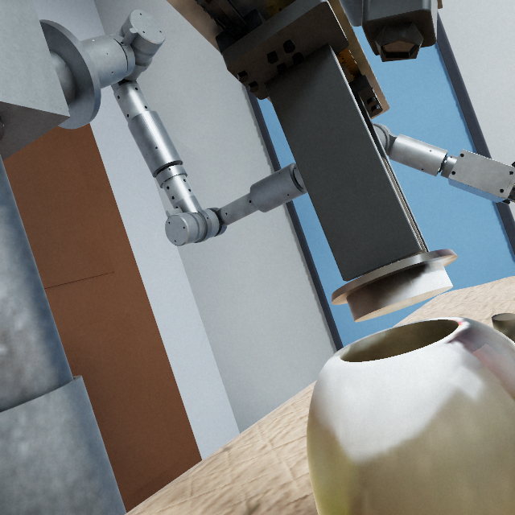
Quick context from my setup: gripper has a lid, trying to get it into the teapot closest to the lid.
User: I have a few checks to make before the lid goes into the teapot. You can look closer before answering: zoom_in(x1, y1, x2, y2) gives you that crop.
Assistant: zoom_in(255, 180, 515, 440)
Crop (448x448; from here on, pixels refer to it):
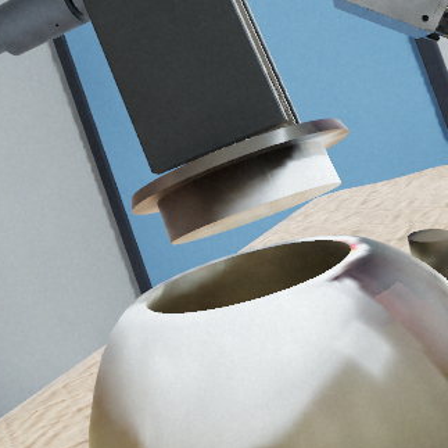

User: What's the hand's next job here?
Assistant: Swing the lid's top 3° right and 13° towards the camera, pivoting on its bottom. Move the lid 0.0056 m left and 0.0091 m towards the camera. Then push it straight in.

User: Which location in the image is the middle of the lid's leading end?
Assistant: [254, 214]

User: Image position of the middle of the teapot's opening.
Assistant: [244, 274]

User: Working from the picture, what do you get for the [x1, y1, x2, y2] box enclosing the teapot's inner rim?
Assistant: [145, 240, 351, 313]

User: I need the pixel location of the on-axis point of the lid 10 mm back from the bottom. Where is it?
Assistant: [235, 169]

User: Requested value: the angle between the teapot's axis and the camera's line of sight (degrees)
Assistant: 77°

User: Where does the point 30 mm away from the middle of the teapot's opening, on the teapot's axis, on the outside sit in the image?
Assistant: [192, 127]

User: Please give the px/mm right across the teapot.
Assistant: 5.3

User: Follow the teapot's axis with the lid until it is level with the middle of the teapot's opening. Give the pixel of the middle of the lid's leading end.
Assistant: [269, 257]

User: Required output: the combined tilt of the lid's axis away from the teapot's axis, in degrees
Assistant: 14°
